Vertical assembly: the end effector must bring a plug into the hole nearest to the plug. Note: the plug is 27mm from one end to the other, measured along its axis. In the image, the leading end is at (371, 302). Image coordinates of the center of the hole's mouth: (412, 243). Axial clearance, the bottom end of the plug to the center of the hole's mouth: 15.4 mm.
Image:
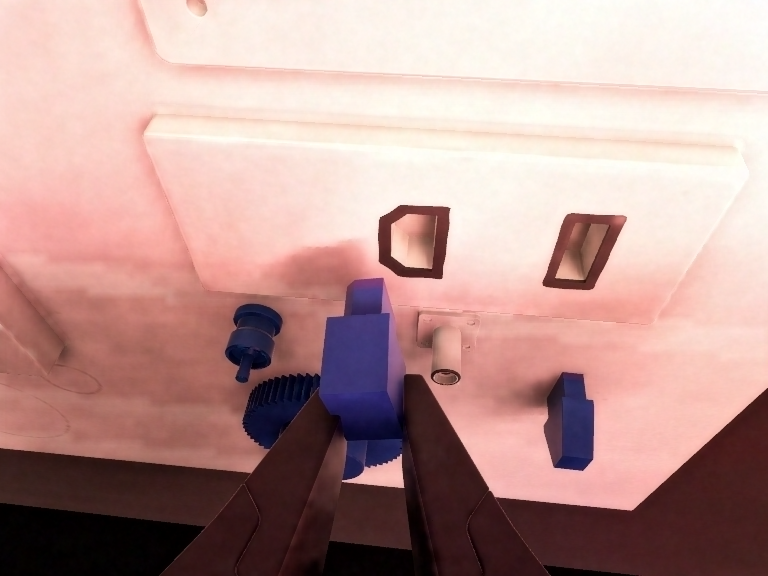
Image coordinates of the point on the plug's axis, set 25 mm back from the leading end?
(365, 410)
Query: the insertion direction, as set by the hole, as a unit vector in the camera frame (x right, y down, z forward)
[0.10, -0.78, 0.62]
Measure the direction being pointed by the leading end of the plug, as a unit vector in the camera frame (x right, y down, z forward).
[0.03, -0.80, 0.60]
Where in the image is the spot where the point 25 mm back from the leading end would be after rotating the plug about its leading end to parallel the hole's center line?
(356, 408)
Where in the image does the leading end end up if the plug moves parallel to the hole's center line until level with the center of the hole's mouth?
(379, 250)
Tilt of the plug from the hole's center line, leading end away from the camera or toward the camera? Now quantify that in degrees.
Toward, 1°
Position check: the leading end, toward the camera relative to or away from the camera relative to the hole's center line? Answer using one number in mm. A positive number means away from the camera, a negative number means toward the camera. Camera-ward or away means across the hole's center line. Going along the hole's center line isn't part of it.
+3.4
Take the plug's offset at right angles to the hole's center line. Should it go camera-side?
Yes.
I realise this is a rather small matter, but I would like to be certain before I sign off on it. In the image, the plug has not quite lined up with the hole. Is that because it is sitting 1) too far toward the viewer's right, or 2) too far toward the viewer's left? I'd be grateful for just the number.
2
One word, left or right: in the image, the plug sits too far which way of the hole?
left
